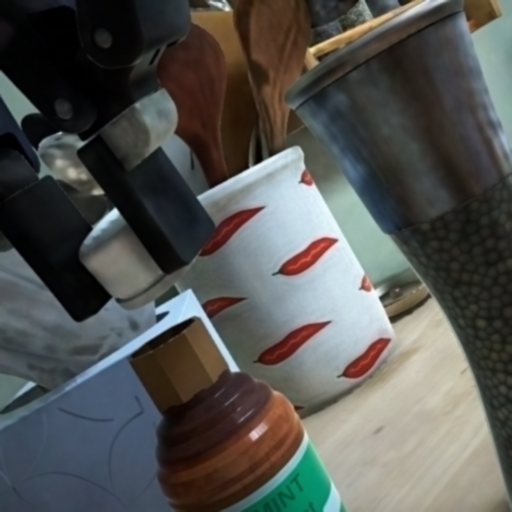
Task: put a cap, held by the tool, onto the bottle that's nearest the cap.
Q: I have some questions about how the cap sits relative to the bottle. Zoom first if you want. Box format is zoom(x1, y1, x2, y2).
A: zoom(60, 220, 300, 460)
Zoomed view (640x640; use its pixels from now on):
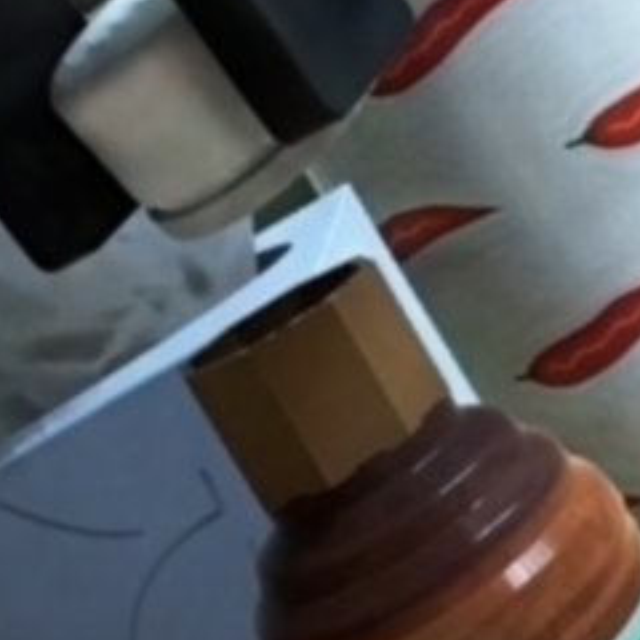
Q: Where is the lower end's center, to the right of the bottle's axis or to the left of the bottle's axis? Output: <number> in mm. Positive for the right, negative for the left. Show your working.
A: Lower end at (275, 134), bottle at (274, 314)
Gap along the axis ≈ 16.8 mm
Pushed straight on, it lands at (357, 271)
Its miss has a component of 92.9 px to the right
Scale that way ≈ 9.59 px/mm
Offset = 92.9 / 9.59 = 9.7 mm
Answer: 9.7
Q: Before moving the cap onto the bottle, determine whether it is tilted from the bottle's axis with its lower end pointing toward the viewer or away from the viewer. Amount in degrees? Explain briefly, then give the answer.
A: If it were straight, the cap would be seen about 87° from end-on
It's seen about 72° from end-on
Its upper end leans 87 - 72 = 15° toward the viewer, so its lower end points away from the viewer
Answer: Away, 15°
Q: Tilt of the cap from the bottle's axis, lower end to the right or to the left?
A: Right
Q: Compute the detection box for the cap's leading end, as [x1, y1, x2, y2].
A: [166, 32, 387, 243]
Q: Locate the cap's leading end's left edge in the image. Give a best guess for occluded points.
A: (167, 233)
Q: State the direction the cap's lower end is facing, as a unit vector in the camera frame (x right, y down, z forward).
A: [0.61, 0.70, 0.39]
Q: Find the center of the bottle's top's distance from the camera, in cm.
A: 18.2 cm
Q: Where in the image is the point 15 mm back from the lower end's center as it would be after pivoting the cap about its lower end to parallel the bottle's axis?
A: (201, 8)
